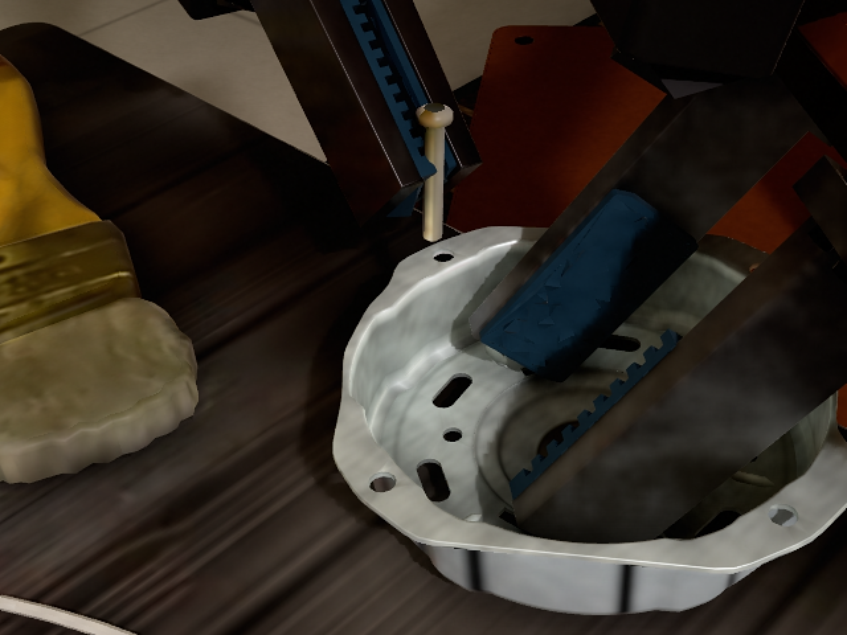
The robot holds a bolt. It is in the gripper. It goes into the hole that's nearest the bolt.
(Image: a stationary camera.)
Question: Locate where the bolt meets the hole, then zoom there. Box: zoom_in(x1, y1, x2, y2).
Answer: zoom_in(300, 80, 520, 300)
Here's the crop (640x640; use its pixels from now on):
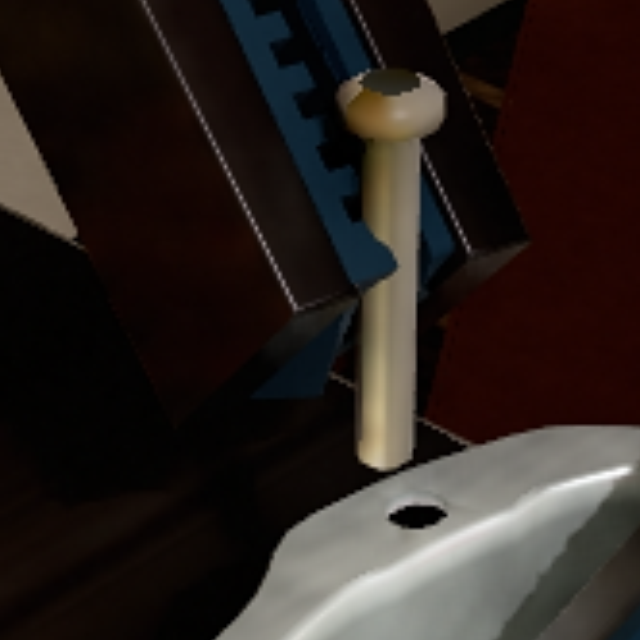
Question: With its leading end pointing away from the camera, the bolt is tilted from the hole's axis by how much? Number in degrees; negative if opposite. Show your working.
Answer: If it were straight, the bolt would be seen about 55° from end-on
It's seen about 58° from end-on
Its upper end leans 58 - 55 = 3° away from the camera, so its leading end points towards the camera
=> -3
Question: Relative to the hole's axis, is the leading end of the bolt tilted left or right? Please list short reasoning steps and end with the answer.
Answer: Leading end at (384,459)
30 mm back along its center line: (390,83)
If it were straight, that would be at (356,96)
The difference has a component of 34.6 px right
At about 14.89 px/mm, that's 34.6 / 14.89 = 2.3 mm
Its upper end leans asin(2.3 / 30) = 4° that way, so its leading end points left
=> left
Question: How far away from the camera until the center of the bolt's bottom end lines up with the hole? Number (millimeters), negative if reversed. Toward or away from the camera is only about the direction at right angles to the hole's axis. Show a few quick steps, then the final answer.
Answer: Leading end at (384,459), hole at (416,510)
Gap along the axis ≈ 2.9 mm
Pushed straight in, it lands at (386,491)
Its miss has a component of 20.6 px away from the camera
Scale that way ≈ 8.05 px/mm
Offset = 20.6 / 8.05 = 2.6 mm
=> -2.6
